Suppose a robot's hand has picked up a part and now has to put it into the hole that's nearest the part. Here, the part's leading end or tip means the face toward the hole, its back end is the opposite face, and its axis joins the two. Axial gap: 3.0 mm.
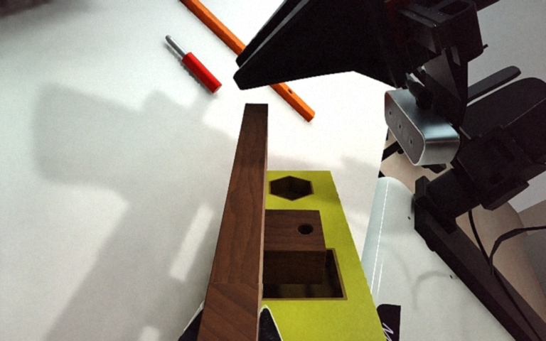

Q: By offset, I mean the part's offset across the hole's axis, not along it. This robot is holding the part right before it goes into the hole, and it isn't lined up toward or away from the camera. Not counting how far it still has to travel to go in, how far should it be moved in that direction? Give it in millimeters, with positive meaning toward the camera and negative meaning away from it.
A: +3.4 mm
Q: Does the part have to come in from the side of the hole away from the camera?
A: Yes
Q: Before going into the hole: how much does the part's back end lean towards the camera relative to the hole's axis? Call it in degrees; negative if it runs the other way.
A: +3
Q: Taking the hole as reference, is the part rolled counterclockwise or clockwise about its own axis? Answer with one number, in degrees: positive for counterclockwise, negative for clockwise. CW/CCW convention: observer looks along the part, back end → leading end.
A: -1
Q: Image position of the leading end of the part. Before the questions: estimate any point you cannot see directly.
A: [285, 260]
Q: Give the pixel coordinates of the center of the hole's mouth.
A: [300, 271]
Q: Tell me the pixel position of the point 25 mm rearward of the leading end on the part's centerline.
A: [287, 219]
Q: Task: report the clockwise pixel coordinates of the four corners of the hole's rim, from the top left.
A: [263, 249], [332, 249], [343, 297], [261, 298]
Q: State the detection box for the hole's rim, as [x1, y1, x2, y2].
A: [261, 249, 343, 298]
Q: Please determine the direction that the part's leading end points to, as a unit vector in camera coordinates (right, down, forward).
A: [-0.02, 0.86, 0.52]
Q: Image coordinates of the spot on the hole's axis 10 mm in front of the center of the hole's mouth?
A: [300, 255]
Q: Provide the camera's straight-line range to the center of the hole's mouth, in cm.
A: 17.2 cm
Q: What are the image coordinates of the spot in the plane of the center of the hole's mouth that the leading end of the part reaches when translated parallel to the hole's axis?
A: [285, 265]
